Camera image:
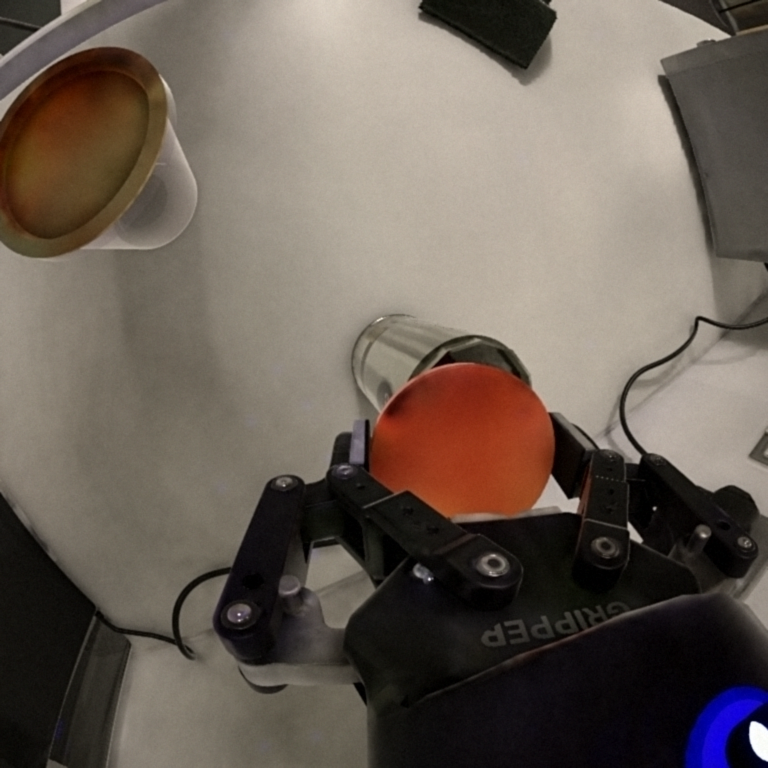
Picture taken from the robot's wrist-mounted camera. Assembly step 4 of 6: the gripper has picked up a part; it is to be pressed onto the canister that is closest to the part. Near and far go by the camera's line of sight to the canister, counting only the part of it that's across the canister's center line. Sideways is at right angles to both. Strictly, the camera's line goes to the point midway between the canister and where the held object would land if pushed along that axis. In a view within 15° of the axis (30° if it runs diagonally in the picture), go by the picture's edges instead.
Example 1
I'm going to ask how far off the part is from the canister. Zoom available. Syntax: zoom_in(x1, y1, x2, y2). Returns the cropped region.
zoom_in(310, 280, 640, 610)
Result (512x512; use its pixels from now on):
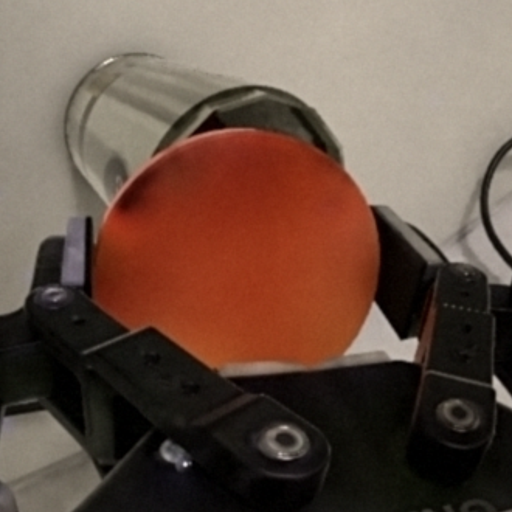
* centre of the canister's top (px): [259, 205]
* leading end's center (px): [234, 270]
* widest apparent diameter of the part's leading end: 279 px
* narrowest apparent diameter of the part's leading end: 255 px
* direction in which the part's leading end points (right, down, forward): [-0.02, -0.15, 0.99]
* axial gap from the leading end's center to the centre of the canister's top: 24.5 mm
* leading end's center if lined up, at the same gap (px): [300, 233]
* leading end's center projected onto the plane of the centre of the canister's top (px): [199, 237]
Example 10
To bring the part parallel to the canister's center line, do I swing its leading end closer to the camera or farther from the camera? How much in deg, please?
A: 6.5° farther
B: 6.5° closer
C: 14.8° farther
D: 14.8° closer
D
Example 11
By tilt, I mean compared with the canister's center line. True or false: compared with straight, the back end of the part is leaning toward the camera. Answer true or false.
true
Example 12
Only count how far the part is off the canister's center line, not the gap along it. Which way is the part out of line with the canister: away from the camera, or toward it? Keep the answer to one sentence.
It is out of line toward the camera.
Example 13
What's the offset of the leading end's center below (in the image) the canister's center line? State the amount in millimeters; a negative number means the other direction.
+19.0
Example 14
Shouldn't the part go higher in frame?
Yes
